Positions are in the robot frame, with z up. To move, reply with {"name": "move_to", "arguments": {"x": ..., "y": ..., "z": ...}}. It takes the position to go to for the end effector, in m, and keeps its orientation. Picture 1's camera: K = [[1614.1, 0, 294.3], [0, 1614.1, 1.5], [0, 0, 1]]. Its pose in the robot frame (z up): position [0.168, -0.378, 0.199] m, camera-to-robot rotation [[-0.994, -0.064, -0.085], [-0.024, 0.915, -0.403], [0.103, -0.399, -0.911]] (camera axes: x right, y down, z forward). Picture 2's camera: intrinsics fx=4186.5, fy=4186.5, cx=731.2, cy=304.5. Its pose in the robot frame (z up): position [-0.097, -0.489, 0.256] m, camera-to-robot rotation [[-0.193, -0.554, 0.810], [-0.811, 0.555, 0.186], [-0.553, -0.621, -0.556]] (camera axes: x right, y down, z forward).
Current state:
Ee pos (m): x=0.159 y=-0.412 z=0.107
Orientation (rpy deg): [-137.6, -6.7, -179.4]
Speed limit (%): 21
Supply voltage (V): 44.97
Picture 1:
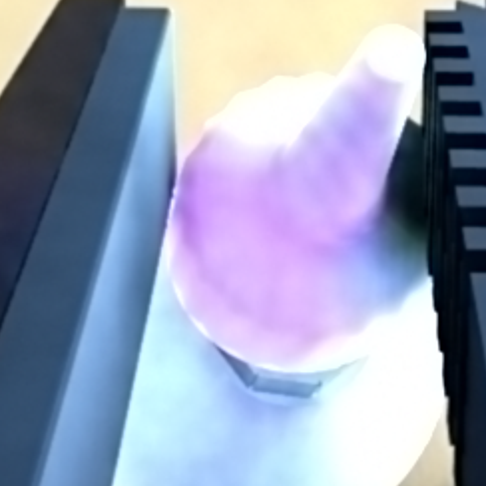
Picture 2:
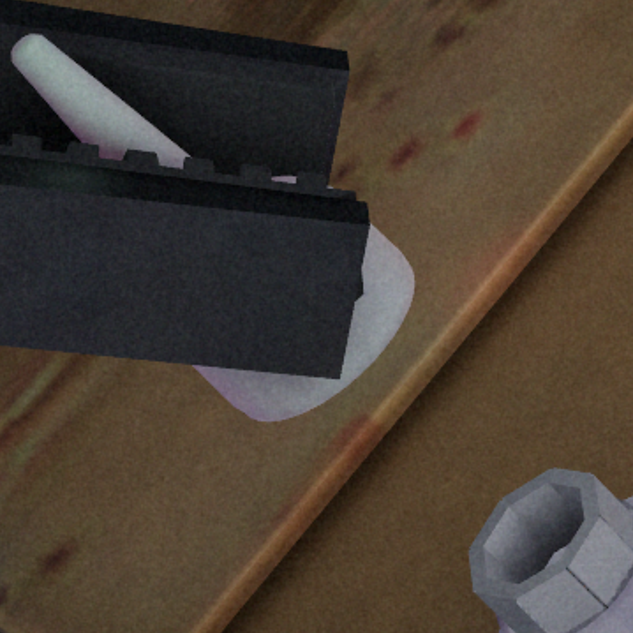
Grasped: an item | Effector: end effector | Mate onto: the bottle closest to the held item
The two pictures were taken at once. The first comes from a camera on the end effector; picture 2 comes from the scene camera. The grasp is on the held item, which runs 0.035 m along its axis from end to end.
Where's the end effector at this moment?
x=0.159 y=-0.412 z=0.107
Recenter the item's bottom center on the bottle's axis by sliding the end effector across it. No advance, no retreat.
{"name": "move_to", "arguments": {"x": 0.156, "y": -0.414, "z": 0.107}}
